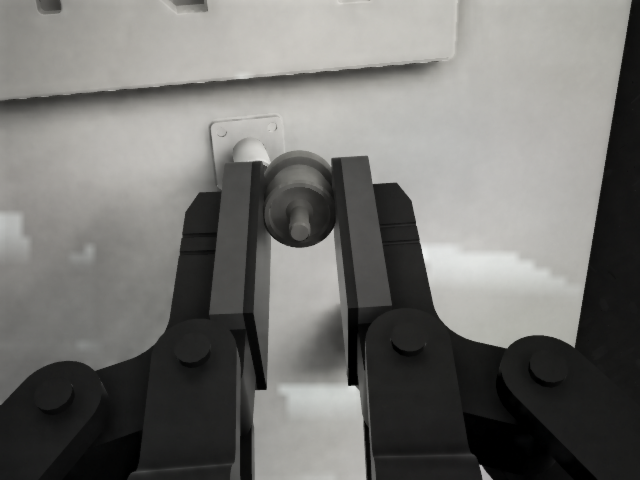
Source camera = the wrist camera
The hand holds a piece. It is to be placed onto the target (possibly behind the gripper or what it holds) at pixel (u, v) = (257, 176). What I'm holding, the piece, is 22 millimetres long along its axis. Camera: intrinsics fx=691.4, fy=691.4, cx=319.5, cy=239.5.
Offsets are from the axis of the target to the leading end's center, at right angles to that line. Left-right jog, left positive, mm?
7.6 mm
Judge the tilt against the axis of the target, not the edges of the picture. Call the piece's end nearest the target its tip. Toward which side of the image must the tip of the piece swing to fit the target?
Left
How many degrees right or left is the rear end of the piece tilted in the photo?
10° left.
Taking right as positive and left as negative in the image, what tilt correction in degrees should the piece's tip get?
-10°
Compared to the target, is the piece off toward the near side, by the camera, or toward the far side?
Toward the near side, 3.3 mm.
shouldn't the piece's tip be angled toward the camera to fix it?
yes
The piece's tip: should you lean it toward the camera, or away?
toward
